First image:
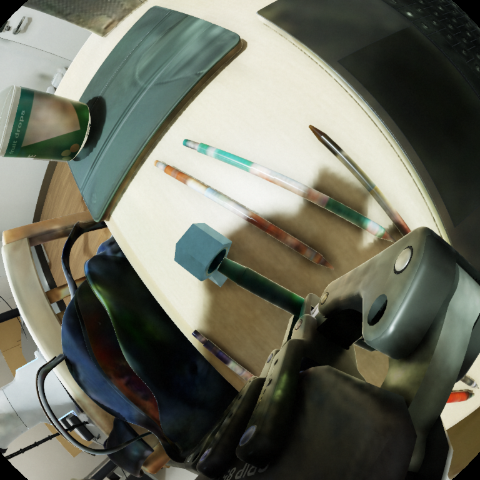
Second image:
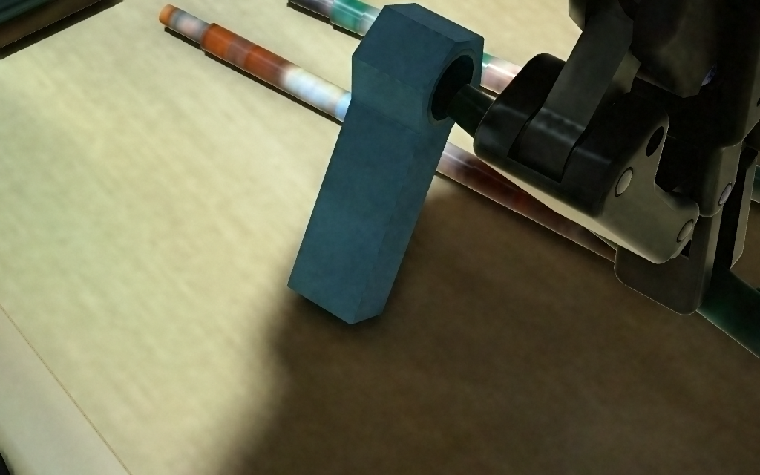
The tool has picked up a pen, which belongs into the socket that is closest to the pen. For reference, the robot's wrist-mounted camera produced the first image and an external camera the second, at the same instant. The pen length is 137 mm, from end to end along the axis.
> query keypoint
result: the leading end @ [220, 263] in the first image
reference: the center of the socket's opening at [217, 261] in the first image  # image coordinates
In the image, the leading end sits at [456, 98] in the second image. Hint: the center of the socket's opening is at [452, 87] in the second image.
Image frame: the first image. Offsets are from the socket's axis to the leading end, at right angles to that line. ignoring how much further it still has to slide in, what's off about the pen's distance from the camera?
it's too far

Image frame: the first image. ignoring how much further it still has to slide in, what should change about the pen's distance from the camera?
make it closer

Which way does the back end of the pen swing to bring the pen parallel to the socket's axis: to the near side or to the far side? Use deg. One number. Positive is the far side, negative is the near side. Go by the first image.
-13

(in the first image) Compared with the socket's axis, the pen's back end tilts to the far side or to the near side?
Far side

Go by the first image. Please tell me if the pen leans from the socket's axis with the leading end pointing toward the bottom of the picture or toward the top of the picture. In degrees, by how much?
6° down
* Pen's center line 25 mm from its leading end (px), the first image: [258, 285]
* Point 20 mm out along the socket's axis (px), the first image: [246, 282]
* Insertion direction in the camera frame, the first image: [-0.81, -0.54, 0.21]
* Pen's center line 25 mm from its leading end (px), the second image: [539, 160]
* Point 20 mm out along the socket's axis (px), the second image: [522, 123]
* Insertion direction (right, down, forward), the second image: [-0.79, -0.45, 0.41]
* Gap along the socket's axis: 1.8 mm
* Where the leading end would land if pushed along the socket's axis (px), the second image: [450, 95]
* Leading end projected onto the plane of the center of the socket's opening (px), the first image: [218, 261]
